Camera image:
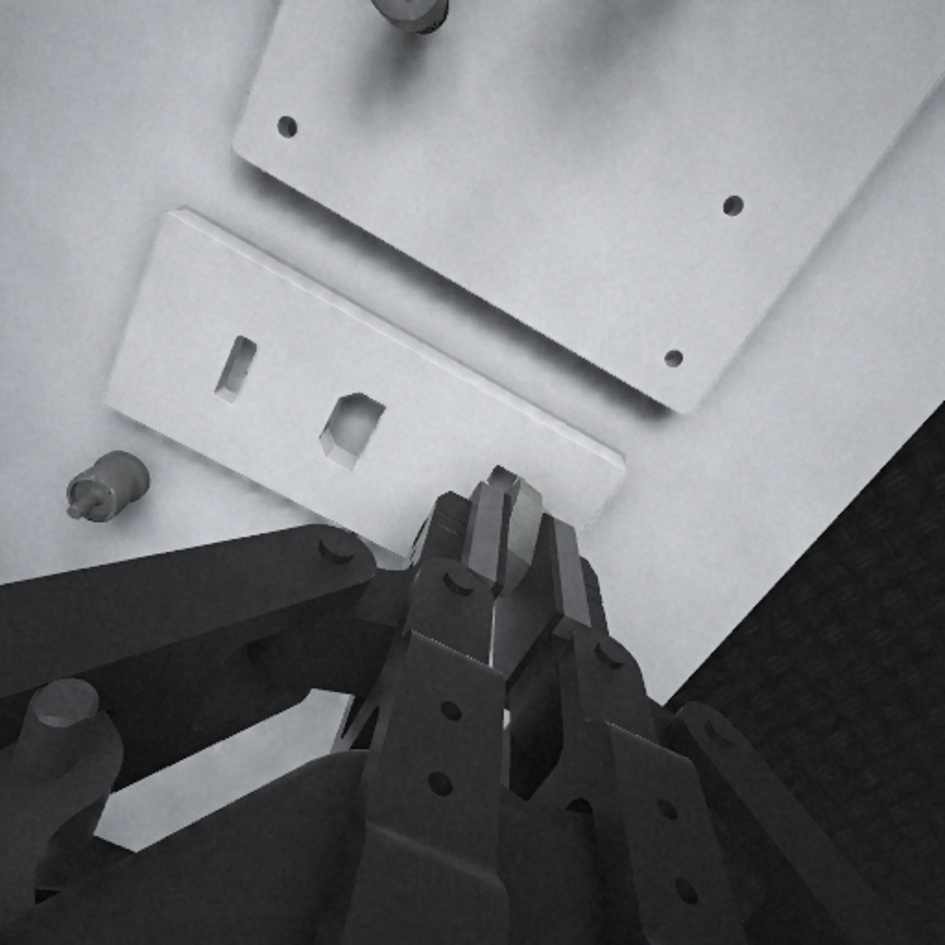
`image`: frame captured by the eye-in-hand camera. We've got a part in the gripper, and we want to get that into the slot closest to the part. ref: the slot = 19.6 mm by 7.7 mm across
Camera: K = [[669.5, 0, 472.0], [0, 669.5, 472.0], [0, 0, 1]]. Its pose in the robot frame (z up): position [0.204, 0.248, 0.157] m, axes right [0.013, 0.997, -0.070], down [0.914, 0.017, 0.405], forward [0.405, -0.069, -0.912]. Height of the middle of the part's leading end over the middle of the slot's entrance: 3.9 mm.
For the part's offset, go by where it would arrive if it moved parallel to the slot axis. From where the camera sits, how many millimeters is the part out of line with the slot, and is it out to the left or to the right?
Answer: 4 mm, to the right
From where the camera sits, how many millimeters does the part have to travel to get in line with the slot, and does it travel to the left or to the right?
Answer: 4 mm, to the left
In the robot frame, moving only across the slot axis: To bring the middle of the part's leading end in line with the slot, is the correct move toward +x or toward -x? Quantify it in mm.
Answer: 0 mm
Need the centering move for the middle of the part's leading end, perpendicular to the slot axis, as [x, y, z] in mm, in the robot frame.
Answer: [0.0, -3.7, 0.0]
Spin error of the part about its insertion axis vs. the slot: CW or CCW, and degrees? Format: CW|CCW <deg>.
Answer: CW 10
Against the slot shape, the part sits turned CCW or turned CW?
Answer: CW
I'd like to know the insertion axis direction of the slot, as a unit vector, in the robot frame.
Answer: [0.00, 0.00, -1.00]
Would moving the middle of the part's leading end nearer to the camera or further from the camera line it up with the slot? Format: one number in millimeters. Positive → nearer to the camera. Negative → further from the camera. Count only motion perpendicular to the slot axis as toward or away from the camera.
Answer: 0
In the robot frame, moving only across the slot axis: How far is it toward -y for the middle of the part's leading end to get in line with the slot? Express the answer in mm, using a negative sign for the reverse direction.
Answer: +4
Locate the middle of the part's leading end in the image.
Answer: (505, 512)
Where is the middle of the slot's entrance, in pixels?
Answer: (490, 504)
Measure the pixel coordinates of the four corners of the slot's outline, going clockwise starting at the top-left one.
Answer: (496, 464), (525, 480), (483, 542), (456, 528)
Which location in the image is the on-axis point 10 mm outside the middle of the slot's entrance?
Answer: (488, 524)
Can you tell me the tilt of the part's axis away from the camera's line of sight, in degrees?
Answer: 27 deg
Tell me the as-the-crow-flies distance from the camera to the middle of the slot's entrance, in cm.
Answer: 15.9 cm
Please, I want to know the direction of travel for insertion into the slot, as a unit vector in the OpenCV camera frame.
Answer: [0.07, -0.40, 0.91]
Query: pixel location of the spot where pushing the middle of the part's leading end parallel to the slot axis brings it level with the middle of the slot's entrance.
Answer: (505, 505)
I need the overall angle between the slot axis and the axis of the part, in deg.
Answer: 1 deg
